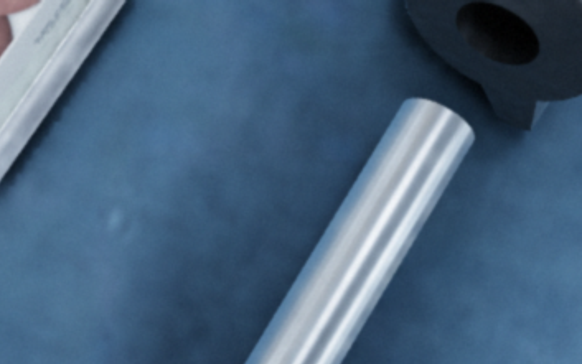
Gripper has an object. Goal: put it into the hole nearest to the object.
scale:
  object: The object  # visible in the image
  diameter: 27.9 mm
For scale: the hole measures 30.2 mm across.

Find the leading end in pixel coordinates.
(437, 122)
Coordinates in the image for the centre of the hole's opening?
(496, 35)
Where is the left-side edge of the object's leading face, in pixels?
(403, 102)
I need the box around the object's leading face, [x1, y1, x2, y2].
[402, 97, 474, 145]
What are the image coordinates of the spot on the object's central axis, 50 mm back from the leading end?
(365, 242)
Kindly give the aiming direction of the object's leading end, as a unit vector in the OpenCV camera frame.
[0.52, -0.85, 0.05]
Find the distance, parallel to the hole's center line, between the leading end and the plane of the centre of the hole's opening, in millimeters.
30.9 mm
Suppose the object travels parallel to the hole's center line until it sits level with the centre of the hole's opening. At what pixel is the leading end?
(485, 49)
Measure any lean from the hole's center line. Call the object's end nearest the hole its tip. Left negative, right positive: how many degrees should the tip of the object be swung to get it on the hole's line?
2°
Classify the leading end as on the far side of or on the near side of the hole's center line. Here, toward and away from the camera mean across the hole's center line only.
far side
